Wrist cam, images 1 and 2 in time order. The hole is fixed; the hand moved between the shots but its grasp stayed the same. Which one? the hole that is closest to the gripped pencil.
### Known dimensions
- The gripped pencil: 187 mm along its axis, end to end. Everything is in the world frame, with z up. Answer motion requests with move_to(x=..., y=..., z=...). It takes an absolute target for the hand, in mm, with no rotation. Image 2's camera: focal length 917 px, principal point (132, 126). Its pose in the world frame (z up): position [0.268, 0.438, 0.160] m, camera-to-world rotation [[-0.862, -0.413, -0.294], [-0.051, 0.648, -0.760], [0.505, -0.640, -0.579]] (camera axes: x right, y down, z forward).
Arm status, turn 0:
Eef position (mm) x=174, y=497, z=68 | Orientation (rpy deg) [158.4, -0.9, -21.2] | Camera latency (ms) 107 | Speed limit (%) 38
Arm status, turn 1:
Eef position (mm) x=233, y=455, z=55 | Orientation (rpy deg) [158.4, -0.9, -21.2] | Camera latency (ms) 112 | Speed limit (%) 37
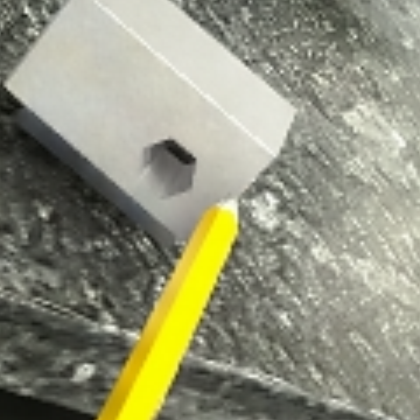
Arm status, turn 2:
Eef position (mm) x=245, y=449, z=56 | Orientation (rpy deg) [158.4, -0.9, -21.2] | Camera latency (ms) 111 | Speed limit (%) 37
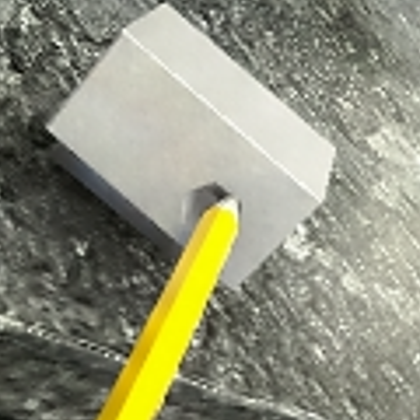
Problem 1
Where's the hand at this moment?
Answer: x=245, y=449, z=56

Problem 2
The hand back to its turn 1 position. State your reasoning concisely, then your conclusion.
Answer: Now at x=245, y=449, z=56
Move by x=-12, y=6, z=-1
x: 245 - 12 = 233
y: 449 + 6 = 455
z: 56 - 1 = 55
Answer: move_to(x=233, y=455, z=55)
